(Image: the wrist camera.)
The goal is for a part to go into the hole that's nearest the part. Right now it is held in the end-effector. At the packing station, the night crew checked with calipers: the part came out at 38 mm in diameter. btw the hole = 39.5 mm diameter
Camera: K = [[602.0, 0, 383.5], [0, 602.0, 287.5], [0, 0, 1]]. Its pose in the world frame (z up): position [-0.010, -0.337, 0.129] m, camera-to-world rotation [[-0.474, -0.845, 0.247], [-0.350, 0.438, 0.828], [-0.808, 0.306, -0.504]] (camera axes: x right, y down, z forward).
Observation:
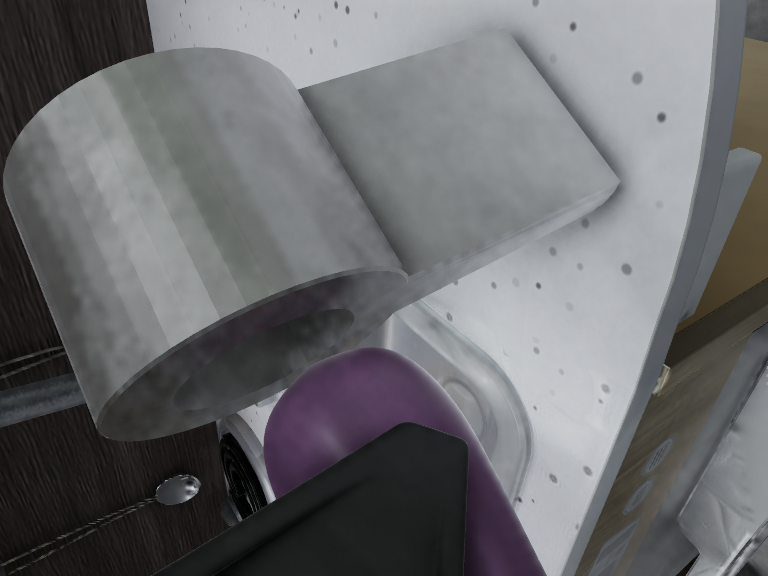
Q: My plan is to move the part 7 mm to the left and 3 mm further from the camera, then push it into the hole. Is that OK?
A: No. Tilt the part's rear end 5° to the left, pivoting on its leading end. Then make that move, and push it straight in.

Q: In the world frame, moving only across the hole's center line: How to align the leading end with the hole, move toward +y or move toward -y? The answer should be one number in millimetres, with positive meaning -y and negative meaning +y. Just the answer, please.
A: -5

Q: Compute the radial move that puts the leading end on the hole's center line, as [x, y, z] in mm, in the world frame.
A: [-0.1, 5.3, 6.0]

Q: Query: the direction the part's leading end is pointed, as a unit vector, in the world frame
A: [1.00, 0.03, 0.08]

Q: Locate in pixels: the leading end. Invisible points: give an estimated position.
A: (312, 364)

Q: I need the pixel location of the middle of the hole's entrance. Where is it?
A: (268, 361)

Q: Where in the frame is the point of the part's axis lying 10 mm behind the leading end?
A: (339, 406)

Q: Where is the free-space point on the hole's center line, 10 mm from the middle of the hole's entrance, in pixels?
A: (290, 404)

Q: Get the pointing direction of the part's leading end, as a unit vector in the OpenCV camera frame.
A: [-0.55, -0.80, 0.23]

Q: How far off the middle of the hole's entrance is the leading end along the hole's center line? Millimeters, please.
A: 5 mm

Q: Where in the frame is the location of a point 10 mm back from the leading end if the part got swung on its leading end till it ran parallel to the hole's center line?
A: (335, 408)

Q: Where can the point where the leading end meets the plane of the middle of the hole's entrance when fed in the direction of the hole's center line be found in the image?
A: (300, 340)
